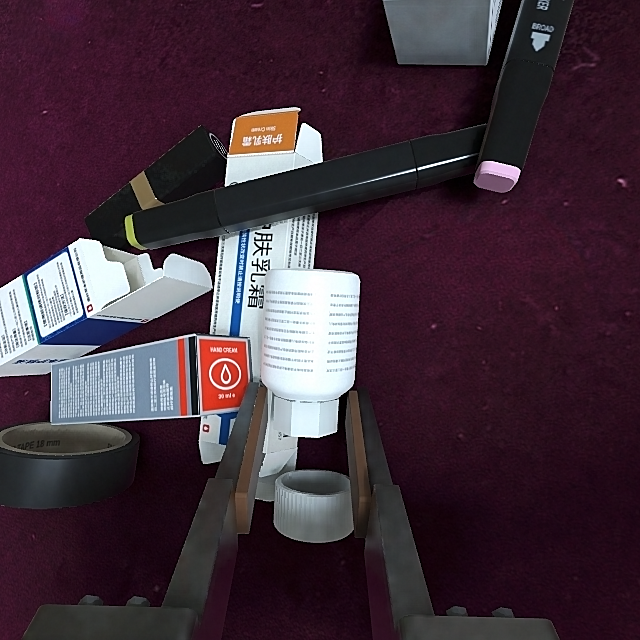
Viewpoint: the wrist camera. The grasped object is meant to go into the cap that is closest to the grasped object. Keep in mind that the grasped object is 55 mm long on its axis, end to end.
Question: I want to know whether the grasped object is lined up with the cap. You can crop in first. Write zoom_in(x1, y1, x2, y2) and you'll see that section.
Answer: zoom_in(90, 220, 440, 570)
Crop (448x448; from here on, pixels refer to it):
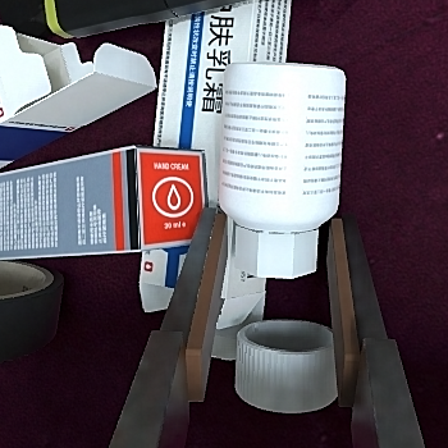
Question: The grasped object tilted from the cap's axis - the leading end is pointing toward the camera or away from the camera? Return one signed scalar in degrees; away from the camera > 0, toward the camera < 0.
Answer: 7
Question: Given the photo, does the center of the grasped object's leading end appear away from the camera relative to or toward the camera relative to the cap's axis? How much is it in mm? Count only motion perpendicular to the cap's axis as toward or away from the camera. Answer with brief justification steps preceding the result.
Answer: Leading end at (275, 264), cap at (289, 334)
Gap along the axis ≈ 19.7 mm
Pushed straight in, it lands at (272, 336)
Its miss has a component of 2.5 px toward the camera
Scale that way ≈ 1.16 px/mm
Offset = 2.5 / 1.16 = 2.2 mm
Answer: Toward, 2.2 mm
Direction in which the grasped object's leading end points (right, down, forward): [-0.05, 1.00, 0.07]
